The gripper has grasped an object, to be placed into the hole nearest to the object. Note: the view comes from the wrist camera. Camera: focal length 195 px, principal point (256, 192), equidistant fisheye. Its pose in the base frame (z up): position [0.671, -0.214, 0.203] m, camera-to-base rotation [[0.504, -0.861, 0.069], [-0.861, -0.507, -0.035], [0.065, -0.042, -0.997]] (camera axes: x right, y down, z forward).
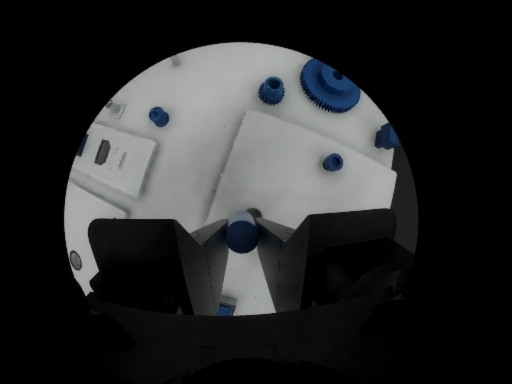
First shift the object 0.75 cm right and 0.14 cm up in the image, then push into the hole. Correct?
Yes. It's already straight, so go ahead.
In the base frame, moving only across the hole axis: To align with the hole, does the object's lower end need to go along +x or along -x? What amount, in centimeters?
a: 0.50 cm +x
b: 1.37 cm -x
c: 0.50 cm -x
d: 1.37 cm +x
a
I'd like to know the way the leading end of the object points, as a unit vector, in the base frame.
[0.02, 0.02, -1.00]
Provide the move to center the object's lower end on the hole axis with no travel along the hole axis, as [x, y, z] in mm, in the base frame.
[5.0, -5.7, 0.0]
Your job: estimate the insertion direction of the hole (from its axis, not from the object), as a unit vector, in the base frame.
[0.00, 0.00, -1.00]
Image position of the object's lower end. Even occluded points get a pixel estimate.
(242, 222)
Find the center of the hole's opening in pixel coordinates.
(252, 219)
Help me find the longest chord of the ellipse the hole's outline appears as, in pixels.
23 px
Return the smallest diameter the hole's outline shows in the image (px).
22 px
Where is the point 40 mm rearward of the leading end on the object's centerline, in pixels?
(241, 232)
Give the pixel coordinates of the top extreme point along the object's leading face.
(242, 210)
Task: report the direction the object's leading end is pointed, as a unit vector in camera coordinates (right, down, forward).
[-0.07, 0.01, 1.00]
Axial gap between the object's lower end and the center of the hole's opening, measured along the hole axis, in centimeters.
Can't tell exactly from nearly end-on: probably 0.00 to 0.90 cm. A look from the side would settle it.
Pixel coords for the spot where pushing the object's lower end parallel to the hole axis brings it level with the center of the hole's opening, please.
(242, 221)
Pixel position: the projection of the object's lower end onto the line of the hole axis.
(252, 220)
